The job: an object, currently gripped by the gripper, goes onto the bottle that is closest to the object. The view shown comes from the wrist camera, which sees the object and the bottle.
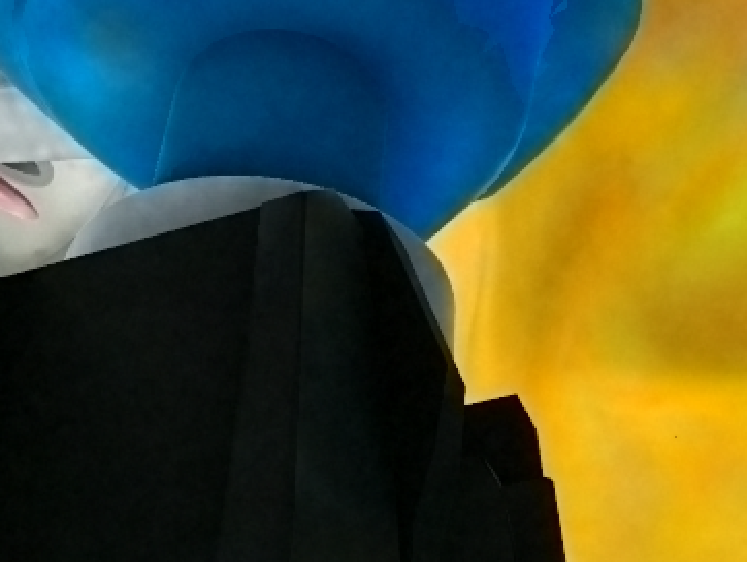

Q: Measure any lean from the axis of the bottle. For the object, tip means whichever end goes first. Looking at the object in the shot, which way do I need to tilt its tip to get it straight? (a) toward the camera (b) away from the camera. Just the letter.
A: b

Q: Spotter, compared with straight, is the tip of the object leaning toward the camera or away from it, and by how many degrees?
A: Toward the camera, 11°

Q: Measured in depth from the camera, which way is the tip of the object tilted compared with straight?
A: Toward the camera
